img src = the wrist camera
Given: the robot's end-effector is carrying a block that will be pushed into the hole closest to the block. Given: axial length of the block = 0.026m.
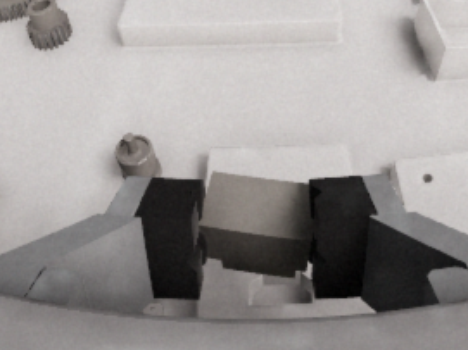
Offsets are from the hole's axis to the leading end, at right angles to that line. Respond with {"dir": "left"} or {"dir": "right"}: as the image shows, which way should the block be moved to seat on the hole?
{"dir": "right"}
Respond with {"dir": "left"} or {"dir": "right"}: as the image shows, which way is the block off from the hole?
{"dir": "left"}
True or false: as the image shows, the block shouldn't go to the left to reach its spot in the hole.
True
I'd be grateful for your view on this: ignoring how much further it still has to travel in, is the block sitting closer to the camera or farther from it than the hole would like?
closer
